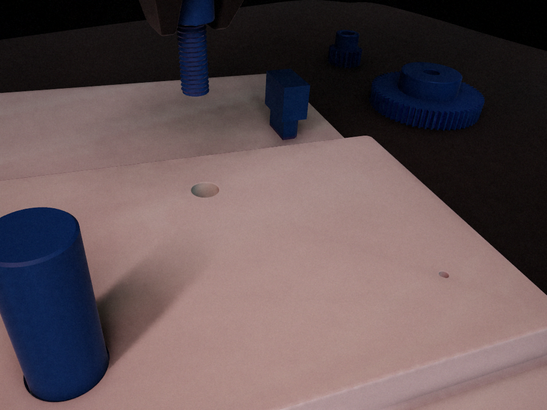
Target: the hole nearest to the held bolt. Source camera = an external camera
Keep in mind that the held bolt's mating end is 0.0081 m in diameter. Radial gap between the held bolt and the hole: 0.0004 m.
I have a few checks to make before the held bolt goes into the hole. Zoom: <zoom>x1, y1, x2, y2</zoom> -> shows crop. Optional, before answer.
<zoom>0, 0, 340, 340</zoom>
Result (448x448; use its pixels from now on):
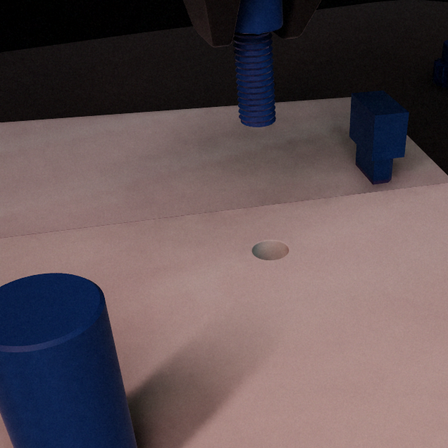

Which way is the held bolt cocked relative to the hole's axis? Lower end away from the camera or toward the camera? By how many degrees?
0.3° away

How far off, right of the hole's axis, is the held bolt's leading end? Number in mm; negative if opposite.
-2.0

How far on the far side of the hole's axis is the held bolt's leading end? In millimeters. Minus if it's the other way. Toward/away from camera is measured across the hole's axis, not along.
1.6

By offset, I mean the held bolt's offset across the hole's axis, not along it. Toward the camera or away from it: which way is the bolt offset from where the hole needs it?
Away

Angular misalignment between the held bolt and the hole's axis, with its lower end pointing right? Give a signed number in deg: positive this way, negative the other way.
1.2
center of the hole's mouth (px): [270, 249]
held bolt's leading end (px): [257, 120]
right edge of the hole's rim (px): [288, 249]
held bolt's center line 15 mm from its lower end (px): [253, 51]
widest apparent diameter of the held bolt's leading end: 37 px
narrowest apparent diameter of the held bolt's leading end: 14 px
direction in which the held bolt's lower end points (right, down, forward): [-0.04, 0.81, 0.58]
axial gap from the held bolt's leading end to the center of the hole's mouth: 33.6 mm
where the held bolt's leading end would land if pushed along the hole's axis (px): [262, 246]
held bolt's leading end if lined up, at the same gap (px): [266, 122]
